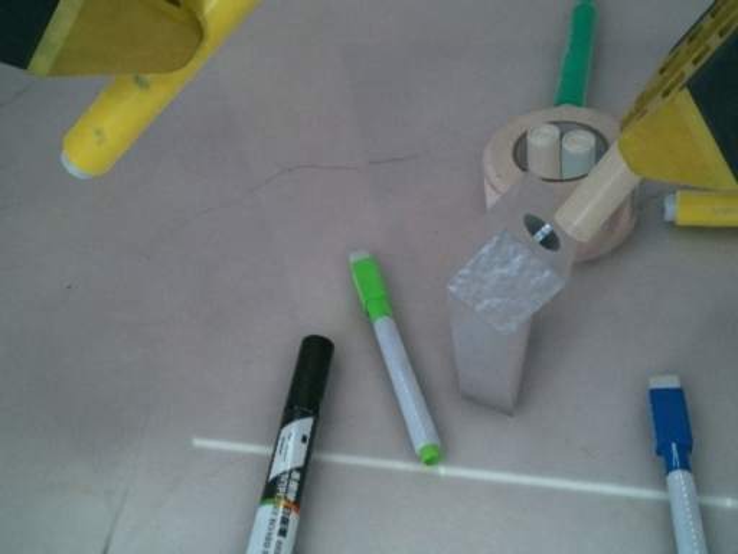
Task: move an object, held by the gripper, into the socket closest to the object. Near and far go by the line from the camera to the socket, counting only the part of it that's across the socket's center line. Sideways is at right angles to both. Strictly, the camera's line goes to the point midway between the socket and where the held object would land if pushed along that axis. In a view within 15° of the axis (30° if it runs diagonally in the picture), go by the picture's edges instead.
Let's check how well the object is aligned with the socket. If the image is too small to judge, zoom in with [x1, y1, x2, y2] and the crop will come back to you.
[510, 110, 690, 290]
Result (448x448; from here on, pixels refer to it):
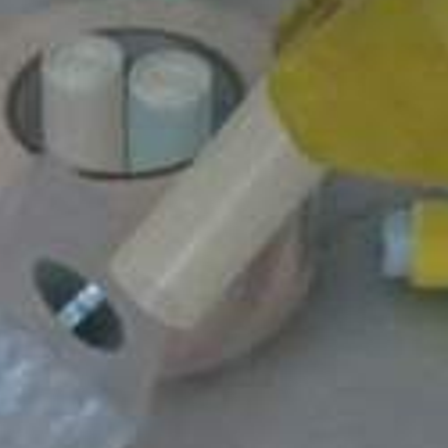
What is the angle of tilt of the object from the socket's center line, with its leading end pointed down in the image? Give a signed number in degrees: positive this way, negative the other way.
7
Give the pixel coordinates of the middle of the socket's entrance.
[79, 305]
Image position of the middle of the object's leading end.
[152, 295]
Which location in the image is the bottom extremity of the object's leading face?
[194, 329]
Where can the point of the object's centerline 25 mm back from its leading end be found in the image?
[264, 160]
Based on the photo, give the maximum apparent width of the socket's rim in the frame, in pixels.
120 px
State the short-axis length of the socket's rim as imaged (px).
49 px
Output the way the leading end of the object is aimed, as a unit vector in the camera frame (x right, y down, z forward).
[-0.52, 0.72, 0.46]
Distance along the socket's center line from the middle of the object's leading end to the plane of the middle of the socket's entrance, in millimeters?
7.7 mm
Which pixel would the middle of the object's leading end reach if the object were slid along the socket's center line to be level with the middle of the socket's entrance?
[115, 328]
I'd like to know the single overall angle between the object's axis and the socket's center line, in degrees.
9 deg
